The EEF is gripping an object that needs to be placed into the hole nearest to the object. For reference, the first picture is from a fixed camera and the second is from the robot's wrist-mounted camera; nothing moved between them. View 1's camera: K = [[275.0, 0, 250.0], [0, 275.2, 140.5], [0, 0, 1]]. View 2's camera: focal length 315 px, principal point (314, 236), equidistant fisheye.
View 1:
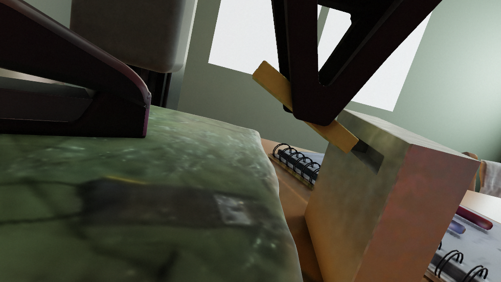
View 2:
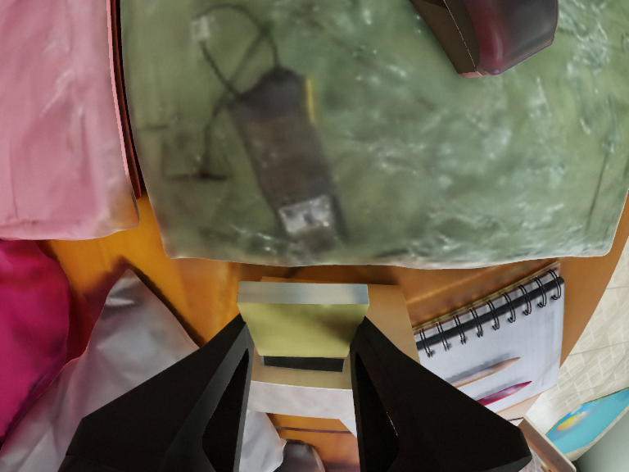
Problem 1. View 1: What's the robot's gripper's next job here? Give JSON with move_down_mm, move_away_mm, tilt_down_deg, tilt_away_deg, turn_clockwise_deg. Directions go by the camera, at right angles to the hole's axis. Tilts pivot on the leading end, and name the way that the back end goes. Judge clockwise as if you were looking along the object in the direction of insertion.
{"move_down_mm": 2.8, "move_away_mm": 0.2, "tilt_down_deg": 24, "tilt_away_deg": 3, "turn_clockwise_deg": 5}
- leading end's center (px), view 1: (340, 139)
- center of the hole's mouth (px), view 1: (363, 152)
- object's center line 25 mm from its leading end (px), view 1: (300, 106)
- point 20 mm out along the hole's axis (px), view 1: (323, 141)
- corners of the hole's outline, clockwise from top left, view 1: (353, 134), (384, 156), (376, 175), (348, 148)
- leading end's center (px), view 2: (303, 349)
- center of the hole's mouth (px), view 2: (302, 363)
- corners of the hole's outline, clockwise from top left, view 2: (262, 351), (344, 358), (344, 373), (259, 365)
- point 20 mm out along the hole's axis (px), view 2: (303, 332)
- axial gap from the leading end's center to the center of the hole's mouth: 13 mm
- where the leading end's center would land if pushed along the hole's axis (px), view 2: (302, 367)
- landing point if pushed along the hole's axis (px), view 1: (365, 146)
